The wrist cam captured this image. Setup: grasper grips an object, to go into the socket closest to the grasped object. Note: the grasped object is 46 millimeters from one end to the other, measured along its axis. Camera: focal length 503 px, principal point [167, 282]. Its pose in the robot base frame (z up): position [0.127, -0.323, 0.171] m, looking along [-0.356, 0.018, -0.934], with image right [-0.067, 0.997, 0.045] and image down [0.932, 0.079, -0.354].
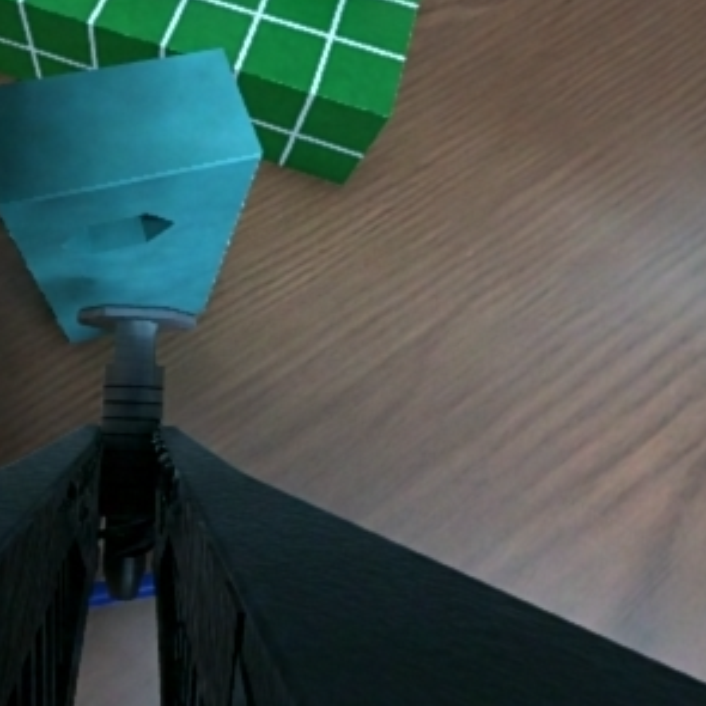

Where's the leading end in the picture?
[137, 310]
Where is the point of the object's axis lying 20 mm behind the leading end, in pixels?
[131, 424]
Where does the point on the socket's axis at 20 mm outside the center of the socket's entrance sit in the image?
[140, 323]
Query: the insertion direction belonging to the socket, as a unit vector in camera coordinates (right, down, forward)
[-0.25, -0.91, 0.33]
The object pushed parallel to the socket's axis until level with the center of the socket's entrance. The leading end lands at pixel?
[114, 217]
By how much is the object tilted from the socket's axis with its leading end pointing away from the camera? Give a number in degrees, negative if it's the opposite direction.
-4
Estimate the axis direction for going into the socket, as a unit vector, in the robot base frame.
[-0.95, -0.32, 0.00]
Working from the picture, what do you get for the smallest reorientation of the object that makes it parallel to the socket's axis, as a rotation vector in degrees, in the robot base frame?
[2, -5, 16]
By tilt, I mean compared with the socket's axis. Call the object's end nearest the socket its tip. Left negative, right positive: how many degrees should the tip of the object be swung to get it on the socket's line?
-17°
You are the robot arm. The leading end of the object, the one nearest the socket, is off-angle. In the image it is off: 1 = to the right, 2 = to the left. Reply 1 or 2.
1
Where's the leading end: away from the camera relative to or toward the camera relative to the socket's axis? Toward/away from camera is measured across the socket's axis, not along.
Toward
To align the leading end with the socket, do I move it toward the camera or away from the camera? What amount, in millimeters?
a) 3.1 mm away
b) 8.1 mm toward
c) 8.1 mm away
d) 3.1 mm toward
c
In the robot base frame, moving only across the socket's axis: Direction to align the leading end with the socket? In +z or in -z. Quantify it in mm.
-z, 8.1 mm
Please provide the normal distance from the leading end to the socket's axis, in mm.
8.1 mm
